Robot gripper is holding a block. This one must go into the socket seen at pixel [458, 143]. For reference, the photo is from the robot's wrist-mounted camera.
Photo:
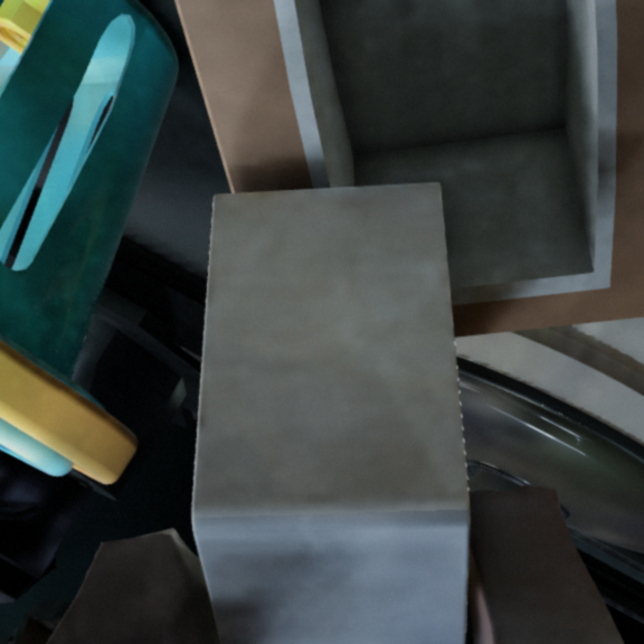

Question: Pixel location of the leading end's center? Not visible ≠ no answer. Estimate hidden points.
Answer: (336,310)
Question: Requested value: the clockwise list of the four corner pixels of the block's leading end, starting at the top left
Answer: (213,186), (439,173), (438,412), (253,420)
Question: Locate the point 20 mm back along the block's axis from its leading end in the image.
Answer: (339,469)
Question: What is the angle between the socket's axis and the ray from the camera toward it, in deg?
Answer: 43
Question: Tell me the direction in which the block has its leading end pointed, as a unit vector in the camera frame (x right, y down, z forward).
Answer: [0.03, -0.76, 0.65]
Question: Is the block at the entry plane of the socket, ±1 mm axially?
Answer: No
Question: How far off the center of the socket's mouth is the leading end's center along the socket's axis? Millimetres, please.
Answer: 2.7 mm
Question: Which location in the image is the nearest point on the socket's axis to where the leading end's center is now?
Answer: (461,163)
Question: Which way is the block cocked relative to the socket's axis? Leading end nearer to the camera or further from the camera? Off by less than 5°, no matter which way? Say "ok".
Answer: ok
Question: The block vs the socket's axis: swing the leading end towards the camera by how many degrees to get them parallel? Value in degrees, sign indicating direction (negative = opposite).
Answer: 0
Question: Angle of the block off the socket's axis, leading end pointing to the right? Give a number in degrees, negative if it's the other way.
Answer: 0
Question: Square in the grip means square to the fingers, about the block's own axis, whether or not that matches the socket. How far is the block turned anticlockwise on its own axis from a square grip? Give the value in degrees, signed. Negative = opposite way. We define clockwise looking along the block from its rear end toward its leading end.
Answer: 1
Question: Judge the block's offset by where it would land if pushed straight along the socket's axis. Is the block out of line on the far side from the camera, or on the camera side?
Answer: On the far side from the camera, 19.7 mm.
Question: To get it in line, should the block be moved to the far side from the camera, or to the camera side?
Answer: To the camera side, 19.7 mm.
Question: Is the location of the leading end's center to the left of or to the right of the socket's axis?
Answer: Left
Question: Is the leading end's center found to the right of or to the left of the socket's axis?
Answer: Left
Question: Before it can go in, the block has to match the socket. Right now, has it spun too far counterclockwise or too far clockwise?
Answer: clockwise
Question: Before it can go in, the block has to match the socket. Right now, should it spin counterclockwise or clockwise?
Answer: counterclockwise
